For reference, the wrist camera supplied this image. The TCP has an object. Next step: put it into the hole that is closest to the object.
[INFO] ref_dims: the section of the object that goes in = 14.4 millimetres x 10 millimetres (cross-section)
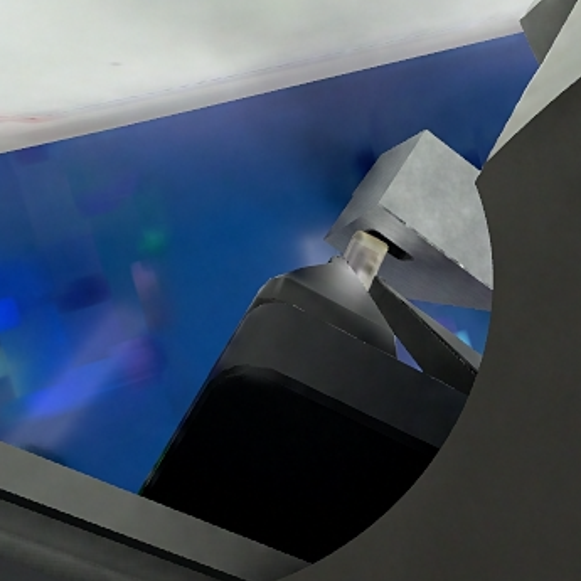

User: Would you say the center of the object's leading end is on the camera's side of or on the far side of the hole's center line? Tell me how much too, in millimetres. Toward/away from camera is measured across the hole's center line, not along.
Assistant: Unclear from this view: somewhere between 5.0 mm to the camera's side and 6.0 mm to the far side. A closer look or another angle would help.
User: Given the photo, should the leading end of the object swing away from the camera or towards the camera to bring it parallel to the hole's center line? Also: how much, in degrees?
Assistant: 1° away
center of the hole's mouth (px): [387, 245]
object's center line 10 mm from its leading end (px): [361, 261]
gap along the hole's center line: 1.0 mm
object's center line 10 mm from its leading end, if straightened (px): [358, 259]
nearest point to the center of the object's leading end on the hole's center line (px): [386, 247]
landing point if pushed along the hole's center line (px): [373, 235]
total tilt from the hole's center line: 7°
